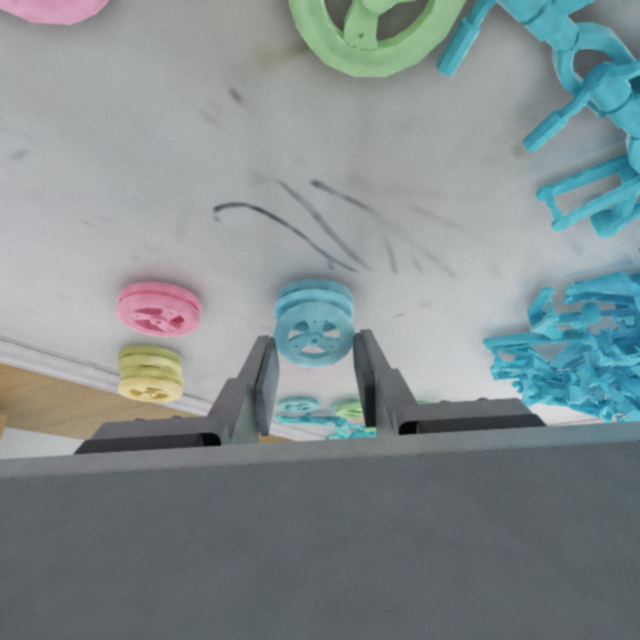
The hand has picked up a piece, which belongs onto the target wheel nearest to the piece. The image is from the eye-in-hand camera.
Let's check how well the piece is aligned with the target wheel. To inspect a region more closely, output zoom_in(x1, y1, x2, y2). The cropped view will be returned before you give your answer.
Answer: zoom_in(240, 270, 370, 400)
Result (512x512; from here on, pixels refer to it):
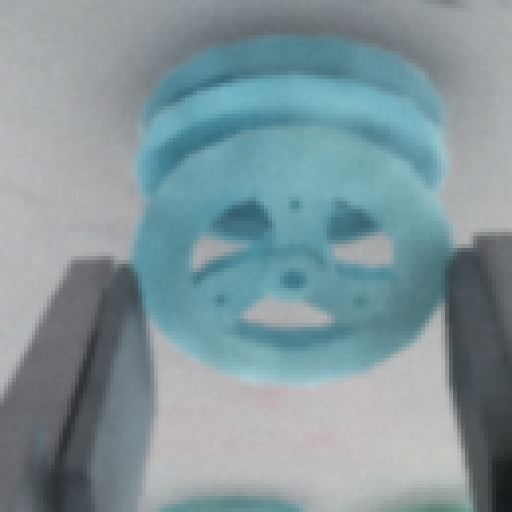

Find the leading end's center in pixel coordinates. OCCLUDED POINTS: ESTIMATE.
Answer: [292, 245]

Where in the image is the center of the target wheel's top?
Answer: [291, 191]

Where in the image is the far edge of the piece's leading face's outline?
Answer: [295, 359]

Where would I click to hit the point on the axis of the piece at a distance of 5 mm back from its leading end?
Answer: [293, 279]

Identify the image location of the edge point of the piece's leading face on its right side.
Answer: [448, 242]

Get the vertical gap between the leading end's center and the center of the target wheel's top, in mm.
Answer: 6

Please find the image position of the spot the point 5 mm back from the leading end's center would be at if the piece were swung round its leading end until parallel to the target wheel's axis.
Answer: [293, 293]

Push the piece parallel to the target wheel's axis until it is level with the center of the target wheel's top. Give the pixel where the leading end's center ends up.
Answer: [291, 193]

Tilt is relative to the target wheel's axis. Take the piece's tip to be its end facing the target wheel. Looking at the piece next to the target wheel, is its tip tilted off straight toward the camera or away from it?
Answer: Its tip is tilted off away from the camera.

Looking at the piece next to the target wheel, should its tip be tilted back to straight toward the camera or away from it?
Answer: Its tip should be tilted back toward the camera.

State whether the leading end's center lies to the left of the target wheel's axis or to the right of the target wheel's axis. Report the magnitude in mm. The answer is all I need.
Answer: 0 mm
